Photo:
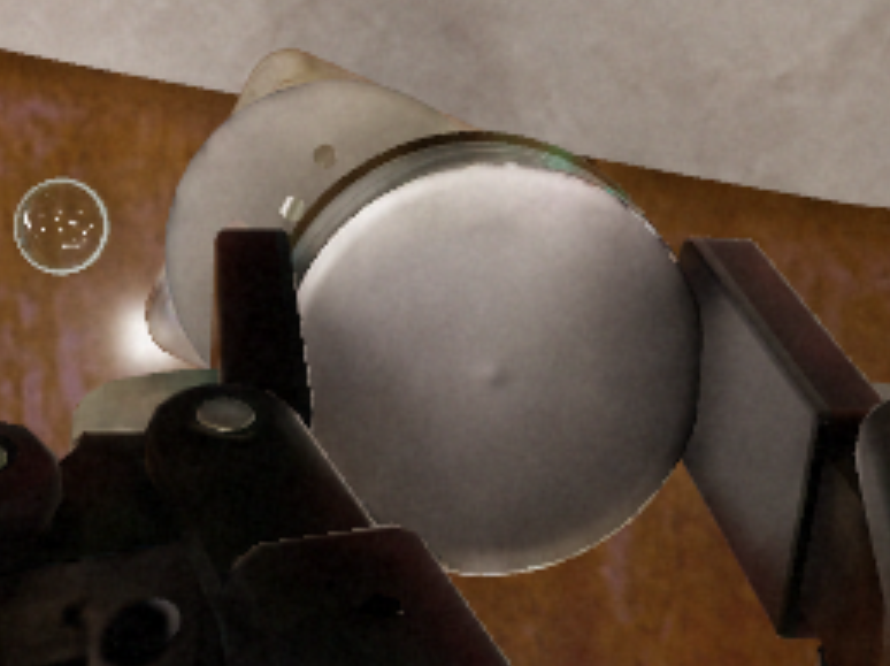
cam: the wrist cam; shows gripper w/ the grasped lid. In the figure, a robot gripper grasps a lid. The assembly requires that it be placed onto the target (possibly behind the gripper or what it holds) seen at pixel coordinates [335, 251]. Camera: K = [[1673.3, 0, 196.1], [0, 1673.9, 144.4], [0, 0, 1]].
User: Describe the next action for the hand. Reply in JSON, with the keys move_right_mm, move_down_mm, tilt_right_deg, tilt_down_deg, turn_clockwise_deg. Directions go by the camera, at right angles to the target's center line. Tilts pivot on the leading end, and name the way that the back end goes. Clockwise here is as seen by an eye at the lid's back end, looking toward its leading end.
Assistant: {"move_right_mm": -14.4, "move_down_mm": -8.8, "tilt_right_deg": -8, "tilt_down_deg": -13, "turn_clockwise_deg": 0}
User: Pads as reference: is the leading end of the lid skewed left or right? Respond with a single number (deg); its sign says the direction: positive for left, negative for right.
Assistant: +0.1
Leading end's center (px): (468, 337)
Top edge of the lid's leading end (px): (475, 129)
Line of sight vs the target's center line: 2.3°
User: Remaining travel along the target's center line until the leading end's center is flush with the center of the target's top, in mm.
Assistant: Hard to tell from nearly end-on: roughly 2 to 23 mm. A side view would settle it.
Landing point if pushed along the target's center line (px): (462, 329)
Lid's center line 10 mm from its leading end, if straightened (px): (472, 343)
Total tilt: 15.7°
